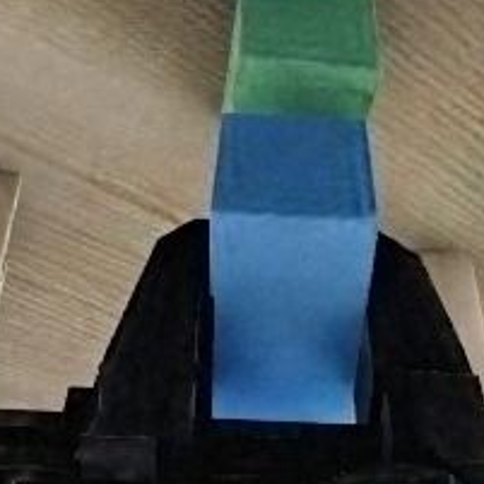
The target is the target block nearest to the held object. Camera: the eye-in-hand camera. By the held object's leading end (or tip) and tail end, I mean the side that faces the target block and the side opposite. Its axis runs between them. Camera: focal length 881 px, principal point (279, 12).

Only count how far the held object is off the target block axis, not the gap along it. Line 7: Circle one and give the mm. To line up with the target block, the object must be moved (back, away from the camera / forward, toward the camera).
Forward, toward the camera, 3.6 mm
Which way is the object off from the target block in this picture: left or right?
left
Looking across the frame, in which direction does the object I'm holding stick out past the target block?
To the left.
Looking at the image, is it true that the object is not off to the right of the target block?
Yes
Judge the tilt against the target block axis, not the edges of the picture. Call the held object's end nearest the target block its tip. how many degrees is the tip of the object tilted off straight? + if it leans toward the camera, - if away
-15°
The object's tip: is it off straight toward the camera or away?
Away, by 15°.
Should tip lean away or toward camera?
toward
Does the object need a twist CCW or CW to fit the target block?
It needs a 5° twist CW.
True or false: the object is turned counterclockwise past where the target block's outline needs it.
True
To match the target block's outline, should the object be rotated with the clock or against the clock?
with
